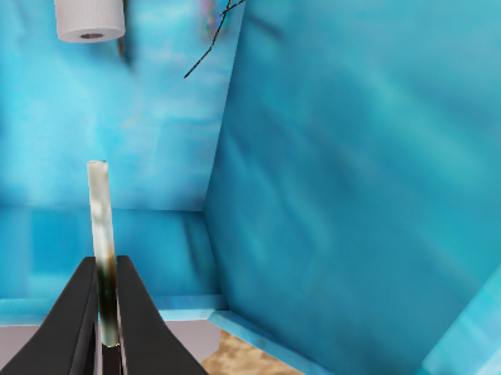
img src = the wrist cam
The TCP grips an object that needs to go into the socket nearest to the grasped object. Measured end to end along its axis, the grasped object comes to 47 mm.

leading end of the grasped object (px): (97, 160)
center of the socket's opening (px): (91, 36)
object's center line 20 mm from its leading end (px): (103, 237)

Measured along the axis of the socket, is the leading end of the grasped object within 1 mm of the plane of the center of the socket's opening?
no
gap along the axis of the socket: 34 mm
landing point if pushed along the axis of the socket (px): (85, 31)

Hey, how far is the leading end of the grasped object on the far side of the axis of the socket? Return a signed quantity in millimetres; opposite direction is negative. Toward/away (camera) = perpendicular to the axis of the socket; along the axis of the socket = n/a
-6

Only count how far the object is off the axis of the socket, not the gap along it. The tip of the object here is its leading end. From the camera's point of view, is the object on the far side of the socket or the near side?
The near side
